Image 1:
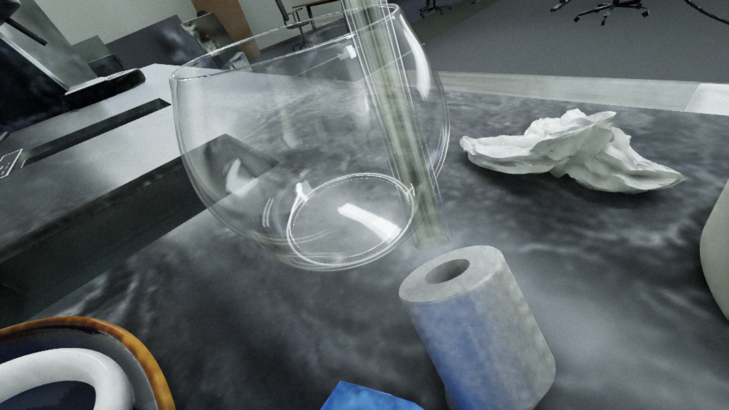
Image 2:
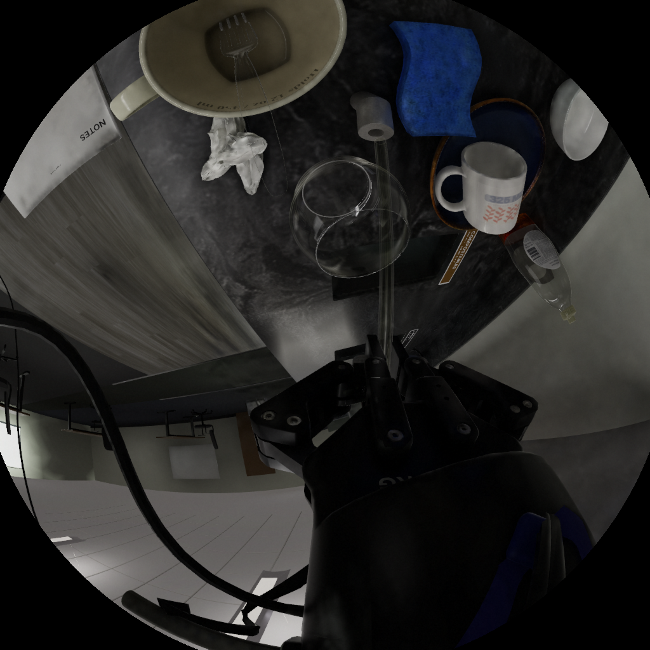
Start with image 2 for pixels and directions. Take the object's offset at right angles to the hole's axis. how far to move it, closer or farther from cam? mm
farther, 2.3 mm
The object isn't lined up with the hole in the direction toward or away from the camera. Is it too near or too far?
Too near
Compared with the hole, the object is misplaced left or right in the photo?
Right
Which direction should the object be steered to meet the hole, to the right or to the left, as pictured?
It should be steered to the left.
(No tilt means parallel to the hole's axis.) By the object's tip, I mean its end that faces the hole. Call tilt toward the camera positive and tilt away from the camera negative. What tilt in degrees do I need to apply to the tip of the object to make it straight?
+12°
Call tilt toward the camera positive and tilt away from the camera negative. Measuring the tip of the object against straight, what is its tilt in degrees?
-12°
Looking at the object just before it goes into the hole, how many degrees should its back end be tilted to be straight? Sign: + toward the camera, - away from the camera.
-12°
